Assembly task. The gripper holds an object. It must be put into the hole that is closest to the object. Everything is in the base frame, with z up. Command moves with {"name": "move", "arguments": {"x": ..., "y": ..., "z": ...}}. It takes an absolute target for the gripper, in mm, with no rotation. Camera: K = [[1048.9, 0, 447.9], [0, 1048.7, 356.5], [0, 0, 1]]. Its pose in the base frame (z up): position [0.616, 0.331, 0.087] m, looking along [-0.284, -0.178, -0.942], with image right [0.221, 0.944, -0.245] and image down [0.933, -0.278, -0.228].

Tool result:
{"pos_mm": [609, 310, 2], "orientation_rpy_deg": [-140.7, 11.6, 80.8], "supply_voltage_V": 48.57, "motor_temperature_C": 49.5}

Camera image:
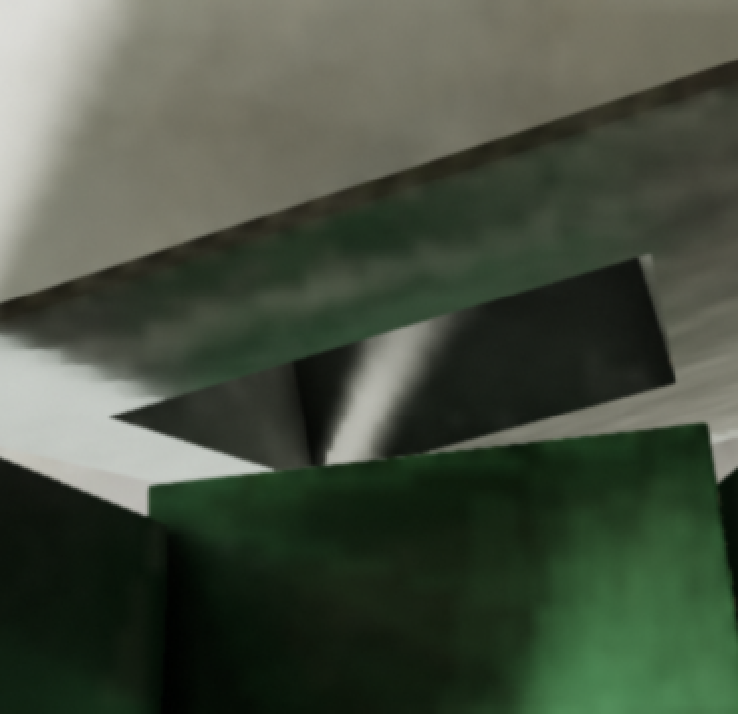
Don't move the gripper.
{"name": "move", "arguments": {"x": 609, "y": 310, "z": 2}}
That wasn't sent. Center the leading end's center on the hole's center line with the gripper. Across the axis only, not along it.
{"name": "move", "arguments": {"x": 609, "y": 310, "z": 4}}
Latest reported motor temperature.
49.5 C
